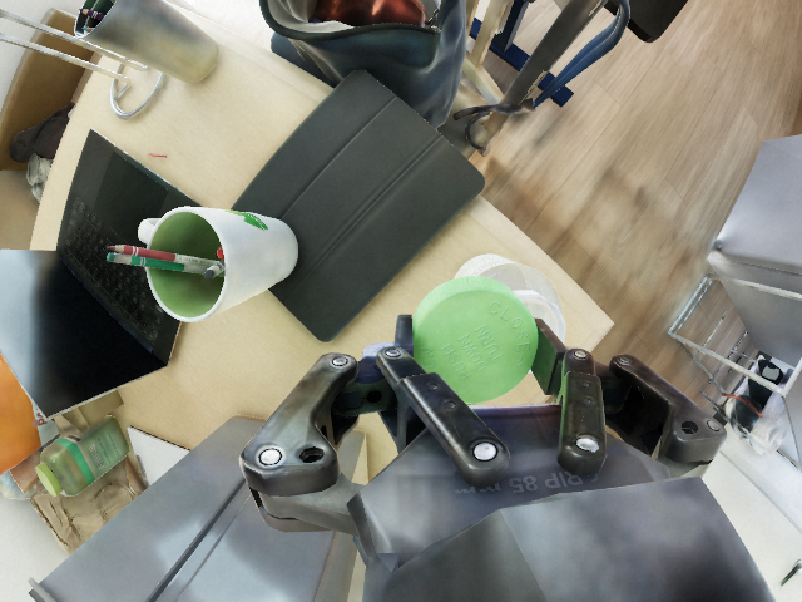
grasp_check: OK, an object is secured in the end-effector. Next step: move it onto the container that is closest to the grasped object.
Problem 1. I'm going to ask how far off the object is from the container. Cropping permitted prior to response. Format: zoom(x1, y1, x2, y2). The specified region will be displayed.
zoom(250, 130, 640, 520)
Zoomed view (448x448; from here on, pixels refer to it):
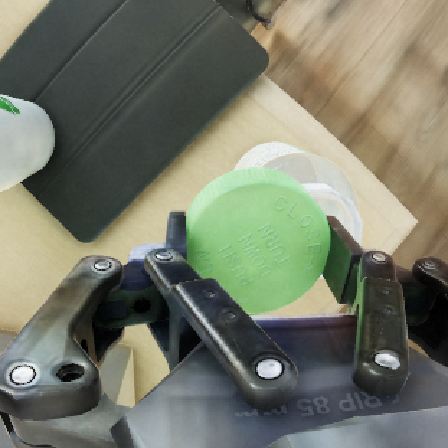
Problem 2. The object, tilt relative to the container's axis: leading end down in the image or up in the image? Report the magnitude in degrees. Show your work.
Leading end at x=252, y=233
10 mm back along its center line: x=255, y=244
If it were straight, that would be at x=254, y=240
The difference has a component of 3.7 px down in the image
At about 2.35 px/mm, that's 3.7 / 2.35 = 1.6 mm
Its tail end leans asin(1.6 / 10) = 9° that way, so its leading end points up in the image
Answer: up, 9°
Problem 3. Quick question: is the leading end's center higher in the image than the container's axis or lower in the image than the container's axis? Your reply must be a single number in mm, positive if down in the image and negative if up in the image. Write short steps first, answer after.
Leading end at x=252, y=233, container at x=318, y=235
Gap along the axis ≈ 37.9 mm
Pushed straight on, it lands at x=244, y=211
Its miss has a component of 23.3 px up in the image
Scale that way ≈ 1.83 px/mm
Offset = 23.3 / 1.83 = 12.7 mm
Answer: -12.7
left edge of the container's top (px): x=270, y=235
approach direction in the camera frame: [0.09, -0.20, 0.98]
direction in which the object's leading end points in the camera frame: [0.03, -0.35, 0.93]
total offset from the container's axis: 42.9 mm
